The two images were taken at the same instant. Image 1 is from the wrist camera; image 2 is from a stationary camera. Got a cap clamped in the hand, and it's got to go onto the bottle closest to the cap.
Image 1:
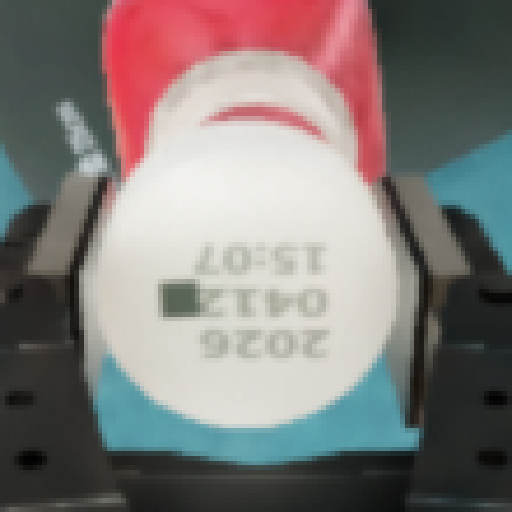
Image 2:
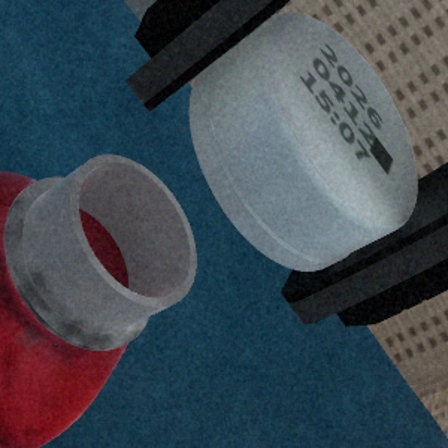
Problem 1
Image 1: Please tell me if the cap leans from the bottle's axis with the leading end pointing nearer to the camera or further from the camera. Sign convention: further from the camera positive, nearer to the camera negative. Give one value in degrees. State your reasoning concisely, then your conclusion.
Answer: Leading end at (244, 254)
10 mm back along its center line: (245, 280)
If it were straight, that would be at (246, 286)
The difference has a component of 5.9 px nearer to the camera
At about 6.57 px/mm, that's 5.9 / 6.57 = 0.9 mm
Its back end leans asin(0.9 / 10) = 5° that way, so its leading end points further from the camera
Answer: 5
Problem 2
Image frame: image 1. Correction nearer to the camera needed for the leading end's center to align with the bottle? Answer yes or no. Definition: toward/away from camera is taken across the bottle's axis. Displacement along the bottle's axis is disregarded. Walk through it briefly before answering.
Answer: Image 1: leading end at (244, 254), bottle at (255, 185)
Image 2: leading end at (274, 161), bottle at (138, 227)
Let g be the gap along the axis, d the offset away from image 1's camera, and s the offset to the right in image 1
s ≈ -2.4 mm
In image 1 it looks 9.8 mm out along the axis: 0.37 g + 0.93 d + 0.02 s = 9.8
In image 2 it looks 25.5 mm out along the axis: 0.79 g + 0.6 d - 0.13 s = 25.5
Solving: g = 34.2 mm, d = -3.0 mm
Answer: no
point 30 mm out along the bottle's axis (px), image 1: (261, 259)
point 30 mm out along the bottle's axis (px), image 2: (252, 155)
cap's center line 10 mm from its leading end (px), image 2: (318, 133)
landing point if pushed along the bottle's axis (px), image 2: (139, 244)
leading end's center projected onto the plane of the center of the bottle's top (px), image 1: (240, 170)
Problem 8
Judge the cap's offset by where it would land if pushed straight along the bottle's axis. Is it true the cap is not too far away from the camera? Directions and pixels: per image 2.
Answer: Yes
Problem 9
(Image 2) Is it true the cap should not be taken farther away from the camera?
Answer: No
